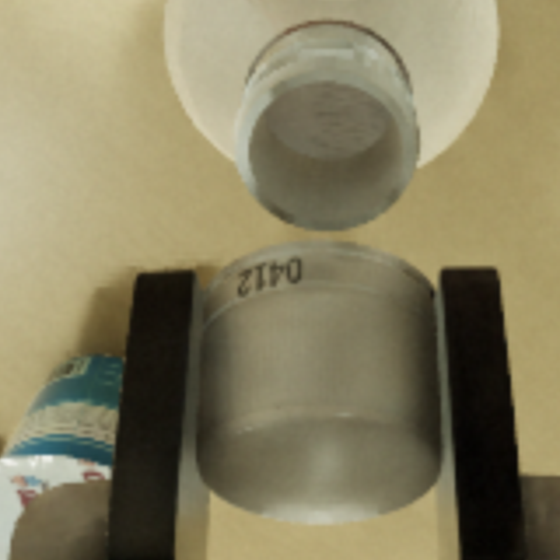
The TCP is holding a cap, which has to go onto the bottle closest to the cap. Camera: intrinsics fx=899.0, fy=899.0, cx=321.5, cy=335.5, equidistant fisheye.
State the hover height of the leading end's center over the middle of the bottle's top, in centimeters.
1.75 cm

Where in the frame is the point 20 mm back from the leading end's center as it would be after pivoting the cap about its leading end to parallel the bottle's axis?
(316, 419)

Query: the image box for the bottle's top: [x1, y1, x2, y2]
[237, 70, 415, 231]

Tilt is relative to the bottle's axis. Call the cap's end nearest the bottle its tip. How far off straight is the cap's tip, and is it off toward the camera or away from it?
18°, toward the camera

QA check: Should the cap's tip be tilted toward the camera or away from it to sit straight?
The tip should be tilted 18° away from the camera.

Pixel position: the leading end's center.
(320, 318)

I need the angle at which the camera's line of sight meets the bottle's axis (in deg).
25 degrees

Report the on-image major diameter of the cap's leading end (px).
245 px

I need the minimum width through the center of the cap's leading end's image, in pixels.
146 px

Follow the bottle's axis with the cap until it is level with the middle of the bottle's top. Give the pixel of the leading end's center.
(322, 249)

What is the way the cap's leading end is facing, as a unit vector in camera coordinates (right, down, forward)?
[0.00, -0.82, 0.57]

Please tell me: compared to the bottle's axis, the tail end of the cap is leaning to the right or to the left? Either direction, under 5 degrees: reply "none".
none

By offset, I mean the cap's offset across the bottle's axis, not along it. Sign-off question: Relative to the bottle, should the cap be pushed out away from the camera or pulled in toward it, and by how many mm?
In toward the camera, 15.6 mm

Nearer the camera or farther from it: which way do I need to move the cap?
Nearer the camera.

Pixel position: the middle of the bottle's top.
(326, 154)

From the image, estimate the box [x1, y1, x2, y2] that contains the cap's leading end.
[197, 237, 442, 383]
